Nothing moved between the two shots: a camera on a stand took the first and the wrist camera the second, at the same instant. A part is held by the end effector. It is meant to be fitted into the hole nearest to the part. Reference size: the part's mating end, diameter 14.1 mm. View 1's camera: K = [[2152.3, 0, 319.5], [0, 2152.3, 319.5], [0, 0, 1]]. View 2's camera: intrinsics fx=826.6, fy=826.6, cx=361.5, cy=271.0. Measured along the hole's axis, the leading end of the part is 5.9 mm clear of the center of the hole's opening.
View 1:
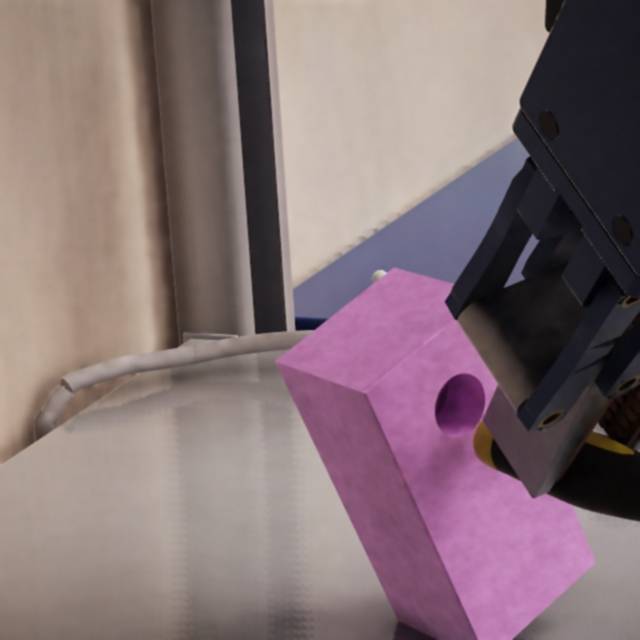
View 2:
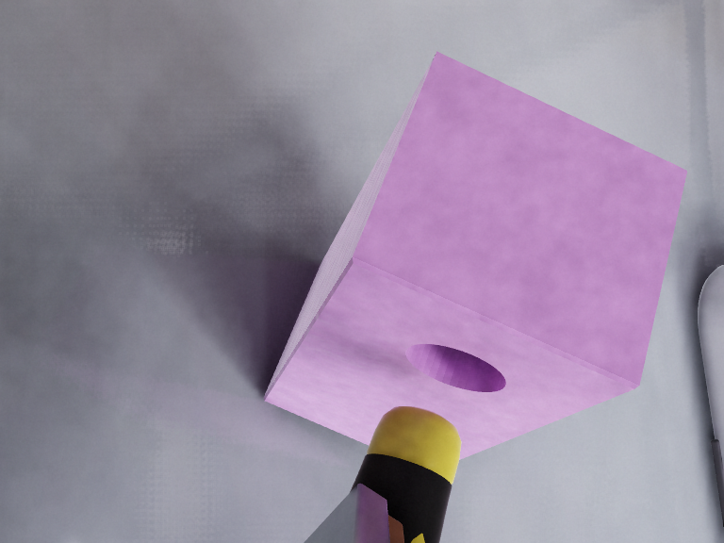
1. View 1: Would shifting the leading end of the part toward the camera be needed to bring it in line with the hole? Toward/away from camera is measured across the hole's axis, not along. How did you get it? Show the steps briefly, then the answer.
View 1: leading end at [486, 436], hole at [460, 405]
View 2: leading end at [426, 414], hole at [455, 368]
Let g be the gap along the axis, d the offset away from view 1's camera, and s the offset downward in view 1
s ≈ 4.8 mm
In view 1 it looks 8.3 mm out along the axis: 0.68 g + 0.74 d - 0.01 s = 8.3
In view 2 it looks 8.0 mm out along the axis: 0.94 g + 0.32 d + 0.14 s = 8.0
Solving: g = 5.8 mm, d = 6.0 mm
Final answer: Yes
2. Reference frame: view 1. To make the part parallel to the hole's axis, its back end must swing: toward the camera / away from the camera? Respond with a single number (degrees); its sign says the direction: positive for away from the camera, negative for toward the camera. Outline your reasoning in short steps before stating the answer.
If it were straight, the part would be seen about 43° from end-on
It's seen about 44° from end-on
Its back end leans 44 - 43 = 1° away from the camera, so its leading end points toward the camera
Final answer: -1
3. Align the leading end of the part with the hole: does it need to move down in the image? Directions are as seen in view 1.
No
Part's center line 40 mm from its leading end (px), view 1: [606, 476]
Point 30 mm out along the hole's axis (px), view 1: [545, 434]
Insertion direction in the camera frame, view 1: [-0.59, -0.19, 0.78]
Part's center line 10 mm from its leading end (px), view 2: [406, 476]
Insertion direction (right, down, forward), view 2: [0.34, -0.85, 0.41]
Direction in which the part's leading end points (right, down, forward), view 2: [0.33, -0.85, 0.41]
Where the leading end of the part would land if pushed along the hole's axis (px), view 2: [438, 380]
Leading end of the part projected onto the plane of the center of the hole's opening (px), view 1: [470, 430]
